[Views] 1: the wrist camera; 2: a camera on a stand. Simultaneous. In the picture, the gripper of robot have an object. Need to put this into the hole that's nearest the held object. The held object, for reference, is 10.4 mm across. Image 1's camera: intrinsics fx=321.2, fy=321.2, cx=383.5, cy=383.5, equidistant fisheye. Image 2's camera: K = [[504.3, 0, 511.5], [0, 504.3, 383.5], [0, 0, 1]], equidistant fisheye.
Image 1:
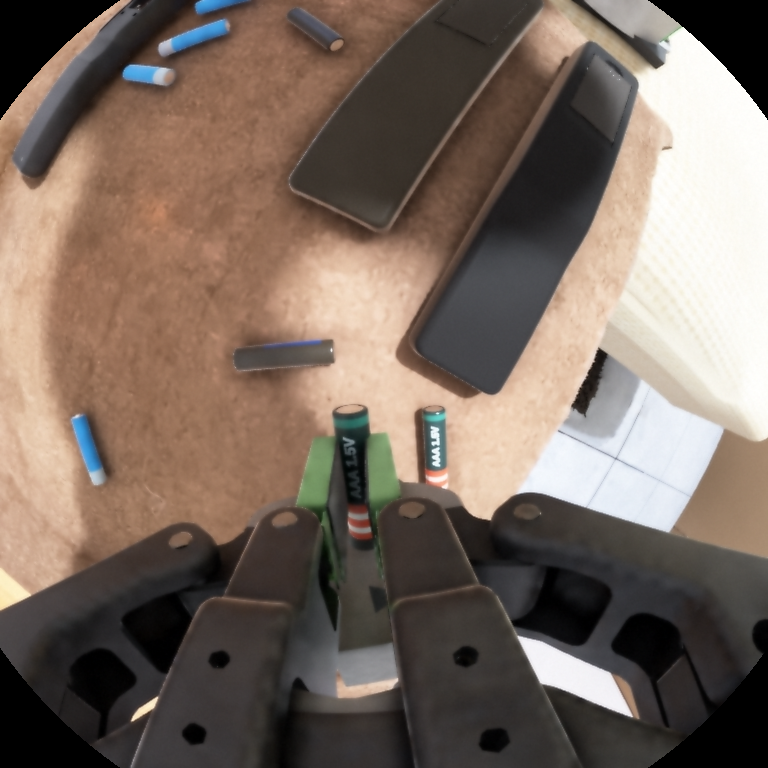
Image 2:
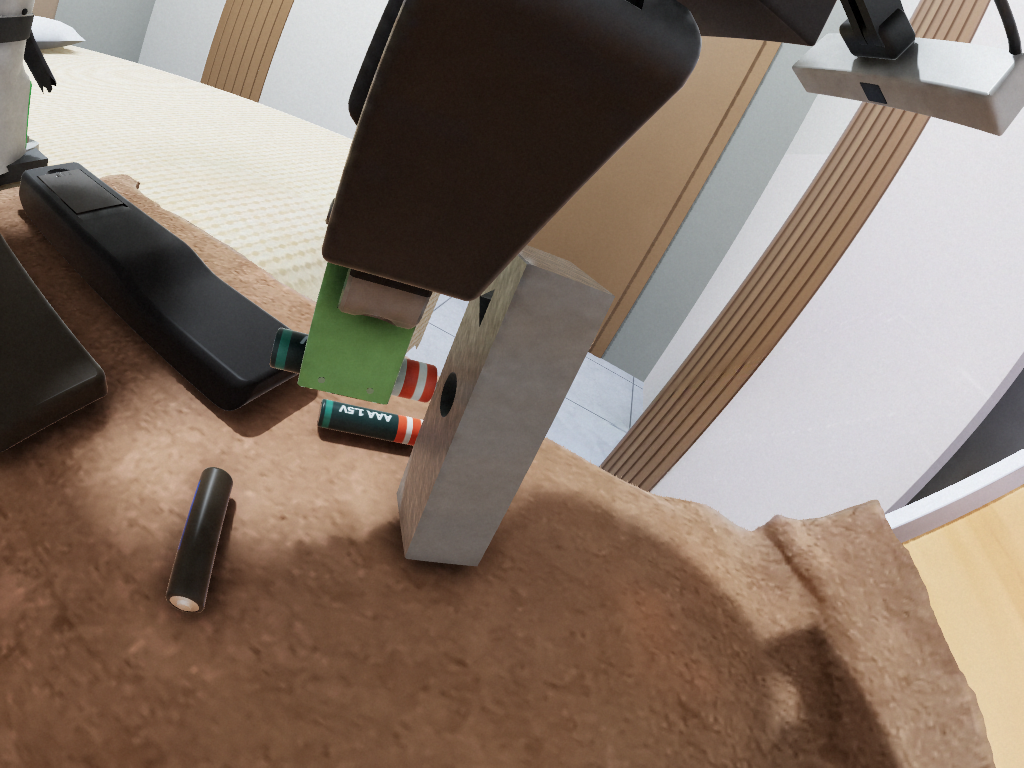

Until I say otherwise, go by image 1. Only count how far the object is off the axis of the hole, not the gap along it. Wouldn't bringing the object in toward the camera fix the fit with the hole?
No
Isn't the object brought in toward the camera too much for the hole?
Yes
